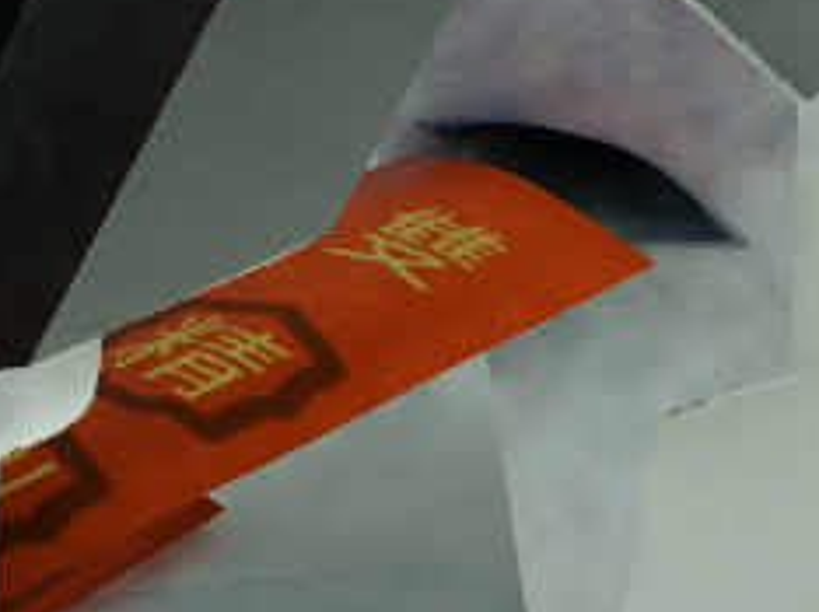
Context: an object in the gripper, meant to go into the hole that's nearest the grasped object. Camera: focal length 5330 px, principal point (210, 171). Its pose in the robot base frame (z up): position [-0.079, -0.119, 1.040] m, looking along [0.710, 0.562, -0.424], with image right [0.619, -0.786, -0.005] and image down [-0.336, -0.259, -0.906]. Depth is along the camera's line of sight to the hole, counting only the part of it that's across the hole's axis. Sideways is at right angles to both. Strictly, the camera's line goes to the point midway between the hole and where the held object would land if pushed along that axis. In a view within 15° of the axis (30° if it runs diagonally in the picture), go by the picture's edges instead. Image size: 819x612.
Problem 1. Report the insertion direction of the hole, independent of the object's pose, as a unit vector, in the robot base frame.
[1.00, 0.00, 0.00]

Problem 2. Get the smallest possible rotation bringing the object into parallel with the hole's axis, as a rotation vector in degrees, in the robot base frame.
[0, -1, 3]

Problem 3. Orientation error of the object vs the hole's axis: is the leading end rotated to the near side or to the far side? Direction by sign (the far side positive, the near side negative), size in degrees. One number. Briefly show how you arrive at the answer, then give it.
If it were straight, the object would be seen about 42° from end-on
It's seen about 44° from end-on
Its back end leans 44 - 42 = 2° to the far side, so its leading end points to the near side
So: -2

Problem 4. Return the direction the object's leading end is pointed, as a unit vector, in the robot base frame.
[1.00, -0.06, -0.02]

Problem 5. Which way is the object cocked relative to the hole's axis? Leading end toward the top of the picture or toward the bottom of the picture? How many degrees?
down, 3°

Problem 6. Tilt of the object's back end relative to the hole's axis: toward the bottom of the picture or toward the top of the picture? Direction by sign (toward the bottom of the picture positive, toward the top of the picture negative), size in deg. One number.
-3

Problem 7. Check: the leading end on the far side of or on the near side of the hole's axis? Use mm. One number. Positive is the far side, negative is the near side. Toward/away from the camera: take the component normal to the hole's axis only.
5.5

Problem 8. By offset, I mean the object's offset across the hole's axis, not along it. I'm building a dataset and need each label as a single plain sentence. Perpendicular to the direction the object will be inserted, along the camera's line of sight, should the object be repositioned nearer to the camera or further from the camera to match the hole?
It should be repositioned nearer to the camera.

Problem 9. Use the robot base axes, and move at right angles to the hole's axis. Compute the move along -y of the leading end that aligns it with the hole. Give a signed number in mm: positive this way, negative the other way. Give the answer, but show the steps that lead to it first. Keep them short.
Move toward the bottom of the picture ≈ 0.3 mm, along [0.00, -0.64, -0.77]
Move to the far side ≈ -5.5 mm, along [0.00, 0.77, -0.64]
y: 0.3 × -0.64 + -5.5 × 0.77 = -4.4 mm
So: 4.4
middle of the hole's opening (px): (579, 179)
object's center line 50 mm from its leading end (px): (107, 411)
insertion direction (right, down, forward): [0.62, -0.34, 0.71]
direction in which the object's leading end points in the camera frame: [0.66, -0.30, 0.69]
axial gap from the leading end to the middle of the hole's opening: 0.7 mm
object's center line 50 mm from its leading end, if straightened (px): (137, 436)
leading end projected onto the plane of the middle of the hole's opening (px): (533, 202)
